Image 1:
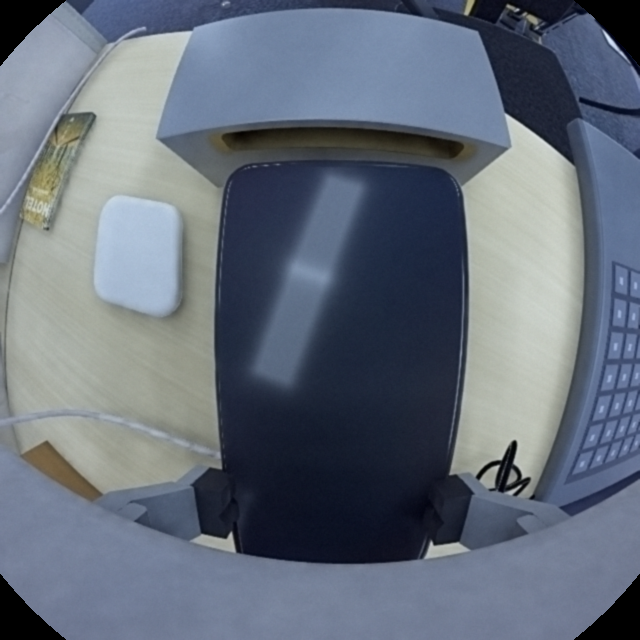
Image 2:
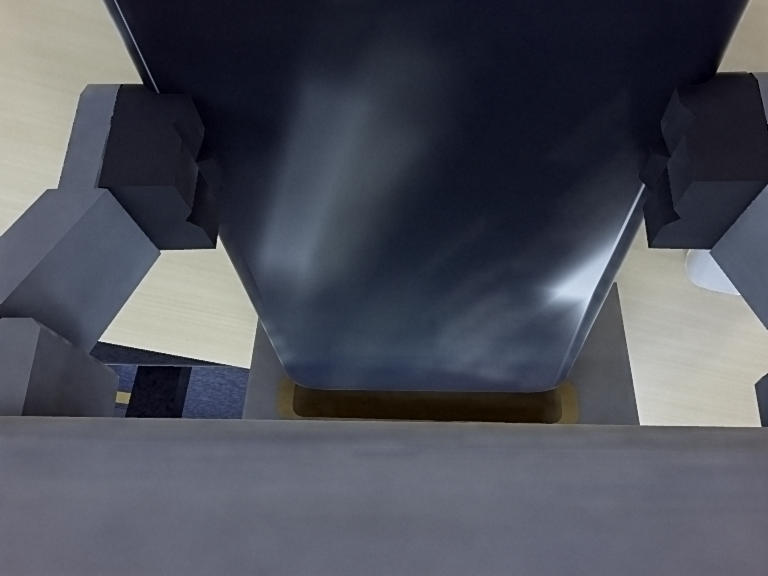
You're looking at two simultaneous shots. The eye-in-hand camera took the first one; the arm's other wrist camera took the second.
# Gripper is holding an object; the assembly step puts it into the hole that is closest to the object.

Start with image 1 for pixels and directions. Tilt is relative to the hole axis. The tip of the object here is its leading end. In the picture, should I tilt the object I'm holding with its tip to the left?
No

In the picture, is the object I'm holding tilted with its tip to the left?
Yes

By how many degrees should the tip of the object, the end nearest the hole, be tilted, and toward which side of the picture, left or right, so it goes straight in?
2° to the right

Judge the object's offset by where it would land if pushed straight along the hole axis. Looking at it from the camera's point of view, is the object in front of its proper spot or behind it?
behind

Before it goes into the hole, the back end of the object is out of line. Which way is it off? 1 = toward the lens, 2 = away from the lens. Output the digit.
1

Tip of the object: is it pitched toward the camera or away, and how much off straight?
Away, 5°

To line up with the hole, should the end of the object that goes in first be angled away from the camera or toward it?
toward
